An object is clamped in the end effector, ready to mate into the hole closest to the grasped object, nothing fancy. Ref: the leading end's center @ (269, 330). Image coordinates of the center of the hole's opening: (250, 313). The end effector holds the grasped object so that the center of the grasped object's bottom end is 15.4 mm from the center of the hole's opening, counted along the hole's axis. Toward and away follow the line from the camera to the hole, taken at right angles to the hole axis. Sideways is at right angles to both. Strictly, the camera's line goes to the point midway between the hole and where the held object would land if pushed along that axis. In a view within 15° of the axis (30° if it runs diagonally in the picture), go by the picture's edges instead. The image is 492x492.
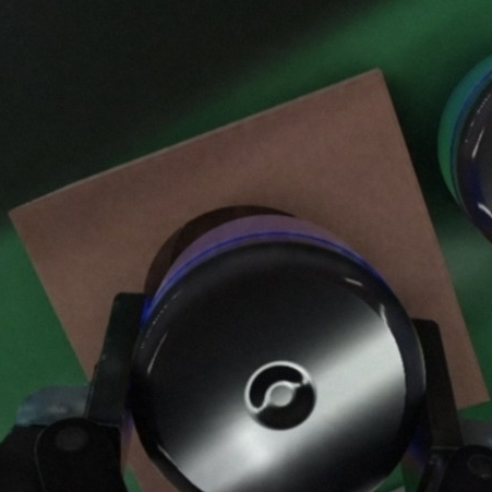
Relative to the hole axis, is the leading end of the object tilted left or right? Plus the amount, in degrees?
Left, 6 degrees
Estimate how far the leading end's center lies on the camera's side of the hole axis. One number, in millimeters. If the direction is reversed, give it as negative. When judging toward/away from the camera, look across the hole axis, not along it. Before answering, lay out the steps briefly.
Leading end at (269, 330), hole at (250, 313)
Gap along the axis ≈ 15.4 mm
Pushed straight in, it lands at (275, 311)
Its miss has a component of 10.7 px towards the camera
Scale that way ≈ 3.43 px/mm
Offset = 10.7 / 3.43 = 3.1 mm
So: 3.1
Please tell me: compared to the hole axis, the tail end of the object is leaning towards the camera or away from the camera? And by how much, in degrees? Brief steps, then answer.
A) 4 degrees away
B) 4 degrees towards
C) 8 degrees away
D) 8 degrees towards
Leading end at (269, 330)
50 mm back along its center line: (280, 390)
If it were straight, that would be at (241, 414)
The difference has a component of 33.6 px towards the camera
At about 4.66 px/mm, that's 33.6 / 4.66 = 7.2 mm
Its tail end leans asin(7.2 / 50) = 8° that way, so its leading end points away from the camera
So: D
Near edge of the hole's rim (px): (288, 213)
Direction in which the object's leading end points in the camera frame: [-0.10, -0.21, 0.97]
